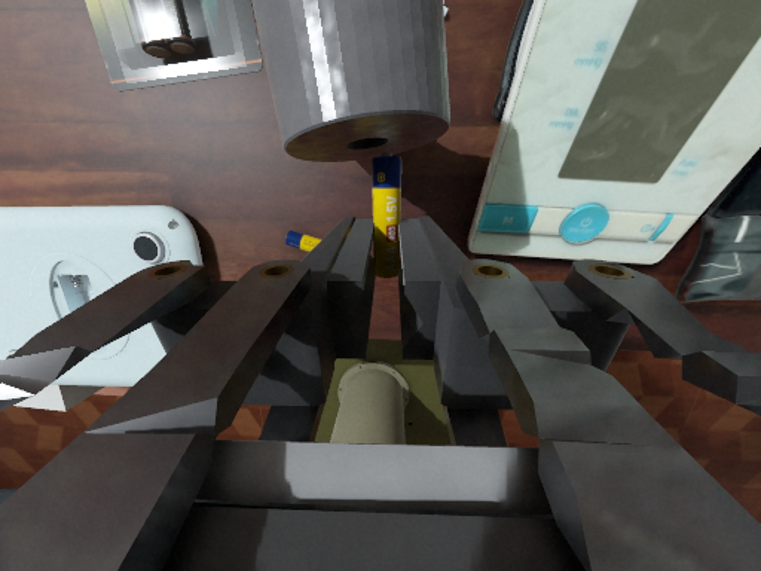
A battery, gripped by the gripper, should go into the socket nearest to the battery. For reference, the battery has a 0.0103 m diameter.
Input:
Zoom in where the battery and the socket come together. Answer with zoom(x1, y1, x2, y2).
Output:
zoom(320, 120, 500, 300)
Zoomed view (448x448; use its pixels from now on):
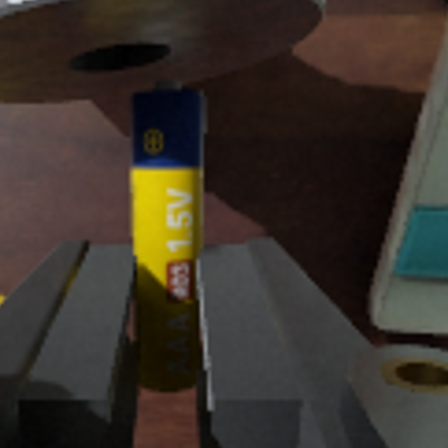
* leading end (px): (167, 80)
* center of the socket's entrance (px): (119, 58)
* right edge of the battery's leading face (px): (202, 80)
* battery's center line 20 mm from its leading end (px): (167, 230)
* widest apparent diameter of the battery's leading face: 70 px
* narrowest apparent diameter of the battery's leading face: 6 px
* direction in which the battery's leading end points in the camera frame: [-0.01, -0.93, -0.38]
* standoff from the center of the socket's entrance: 2.9 mm
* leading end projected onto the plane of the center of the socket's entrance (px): (164, 57)
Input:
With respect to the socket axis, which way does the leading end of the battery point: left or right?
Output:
right
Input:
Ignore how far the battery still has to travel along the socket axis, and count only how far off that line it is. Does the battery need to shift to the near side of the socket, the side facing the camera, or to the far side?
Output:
near
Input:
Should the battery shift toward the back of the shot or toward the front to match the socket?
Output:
Toward the front
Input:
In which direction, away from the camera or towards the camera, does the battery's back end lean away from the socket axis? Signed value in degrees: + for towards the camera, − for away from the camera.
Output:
-7
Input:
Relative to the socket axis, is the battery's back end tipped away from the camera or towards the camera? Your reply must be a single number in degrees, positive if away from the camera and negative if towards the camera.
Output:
7
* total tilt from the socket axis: 10 degrees
